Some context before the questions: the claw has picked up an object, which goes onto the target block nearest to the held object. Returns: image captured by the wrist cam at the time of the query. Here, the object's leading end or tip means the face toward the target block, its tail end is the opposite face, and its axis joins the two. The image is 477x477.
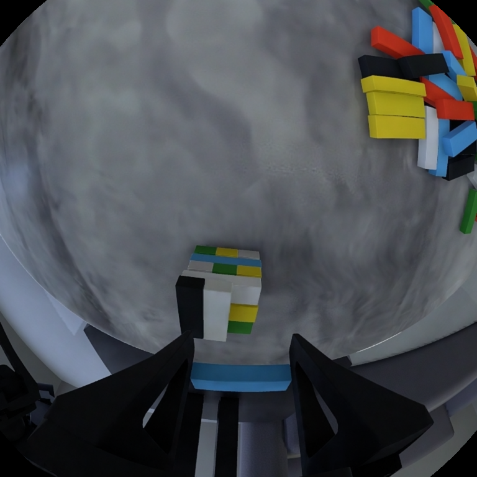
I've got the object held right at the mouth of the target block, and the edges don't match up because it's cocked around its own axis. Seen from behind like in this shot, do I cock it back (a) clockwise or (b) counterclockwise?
a
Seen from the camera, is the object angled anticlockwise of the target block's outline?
Yes
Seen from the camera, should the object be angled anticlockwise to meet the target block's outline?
No
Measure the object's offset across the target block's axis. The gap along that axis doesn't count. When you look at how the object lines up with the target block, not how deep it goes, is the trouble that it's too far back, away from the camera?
No
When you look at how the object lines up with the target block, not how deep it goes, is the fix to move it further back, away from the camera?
Yes
